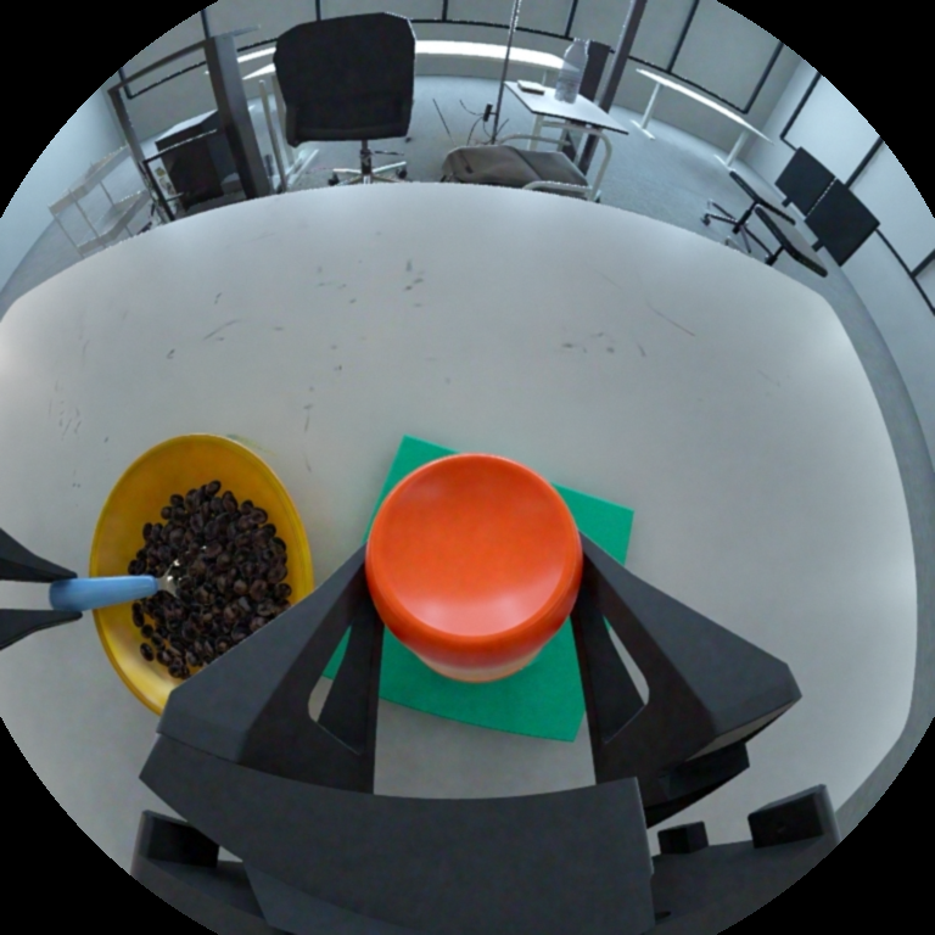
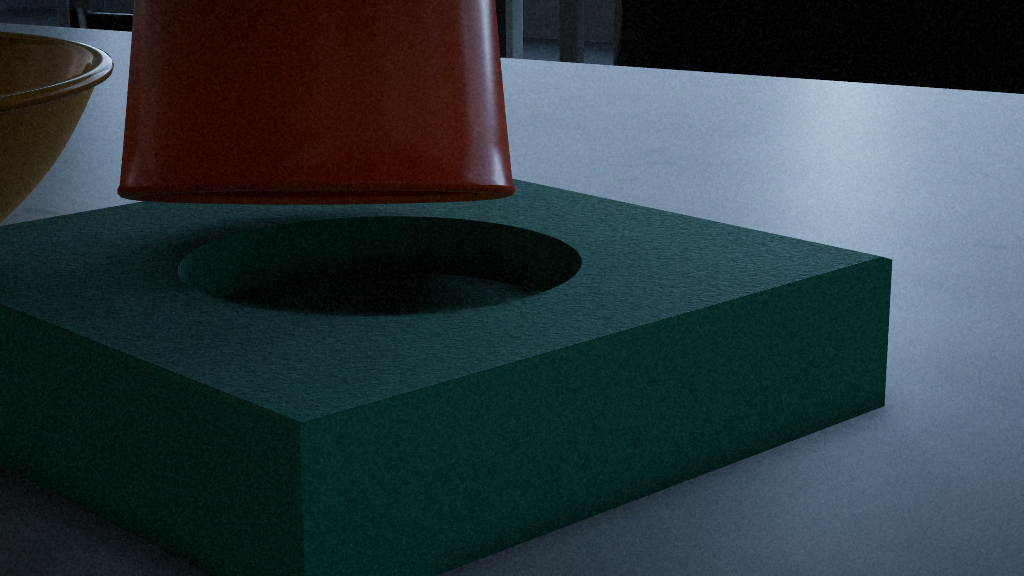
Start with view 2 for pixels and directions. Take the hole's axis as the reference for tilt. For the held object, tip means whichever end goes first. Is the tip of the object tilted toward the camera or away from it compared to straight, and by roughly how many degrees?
Toward the camera, 14°
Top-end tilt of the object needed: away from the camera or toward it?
The top end needs tilting 14° toward the camera.
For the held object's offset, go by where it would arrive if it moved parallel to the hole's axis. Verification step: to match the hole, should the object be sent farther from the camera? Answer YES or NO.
NO
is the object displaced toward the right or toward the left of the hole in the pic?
toward the left
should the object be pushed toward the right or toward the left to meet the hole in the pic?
toward the right
